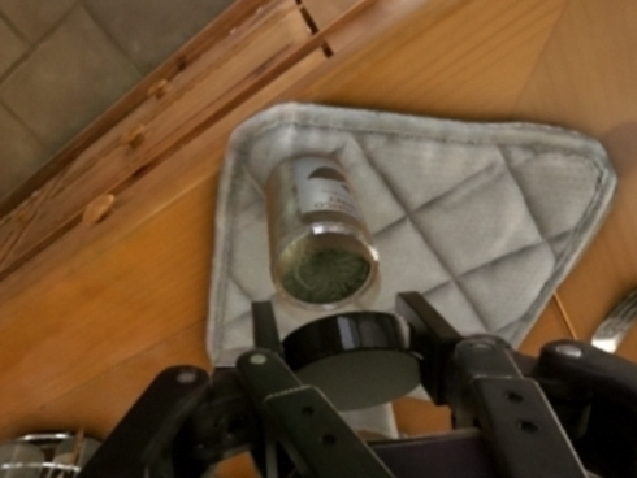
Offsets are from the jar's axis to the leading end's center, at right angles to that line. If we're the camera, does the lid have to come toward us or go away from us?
away from us

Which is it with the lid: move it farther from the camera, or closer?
Move it farther from the camera, 3.8 mm.

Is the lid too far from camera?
No

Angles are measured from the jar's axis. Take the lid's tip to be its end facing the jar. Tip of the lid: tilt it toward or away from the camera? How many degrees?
Away, 15°

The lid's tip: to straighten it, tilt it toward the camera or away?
Away, by 15°.

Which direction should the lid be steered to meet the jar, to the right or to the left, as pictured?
It should be steered to the left.
